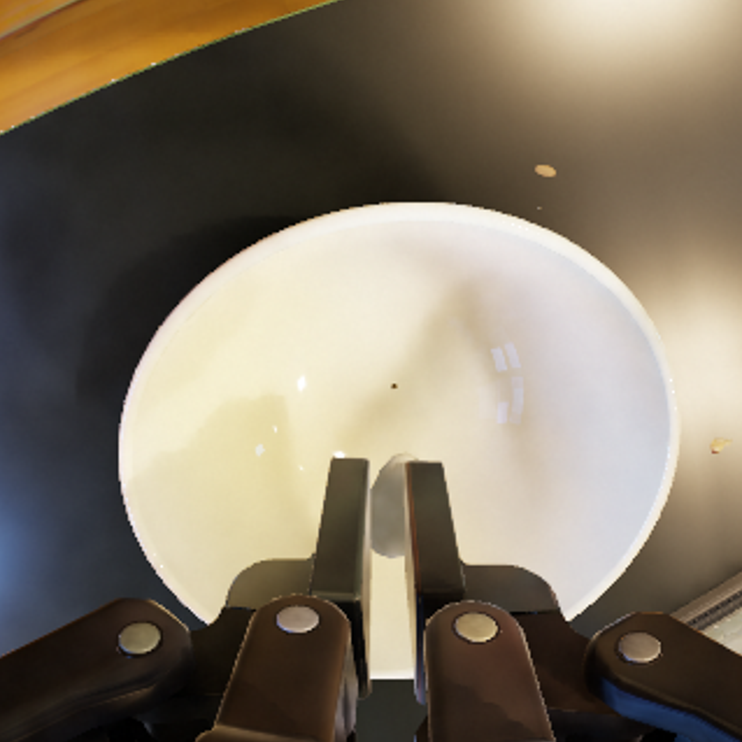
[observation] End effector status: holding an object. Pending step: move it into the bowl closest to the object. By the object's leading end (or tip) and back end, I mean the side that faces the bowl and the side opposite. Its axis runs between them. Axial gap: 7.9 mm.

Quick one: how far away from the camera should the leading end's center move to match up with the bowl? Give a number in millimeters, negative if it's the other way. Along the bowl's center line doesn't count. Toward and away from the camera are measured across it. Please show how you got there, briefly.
Leading end at (396, 504), bowl at (412, 497)
Gap along the axis ≈ 7.9 mm
Pushed straight in, it lands at (391, 479)
Its miss has a component of 21.7 px toward the camera
Scale that way ≈ 4.15 px/mm
Offset = 21.7 / 4.15 = 5.2 mm
=> 5.2

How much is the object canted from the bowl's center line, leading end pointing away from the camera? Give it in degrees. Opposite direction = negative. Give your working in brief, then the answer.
If it were straight, the object would be seen about 37° from end-on
It's seen about 22° from end-on
Its back end leans 37 - 22 = 15° toward the camera, so its leading end points away from the camera
=> 15

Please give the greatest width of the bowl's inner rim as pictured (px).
542

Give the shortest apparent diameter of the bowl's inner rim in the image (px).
447

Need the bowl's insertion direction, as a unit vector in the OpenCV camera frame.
[-0.16, -0.28, 0.95]

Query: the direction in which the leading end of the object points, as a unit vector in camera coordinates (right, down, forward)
[-0.15, -0.01, 0.99]
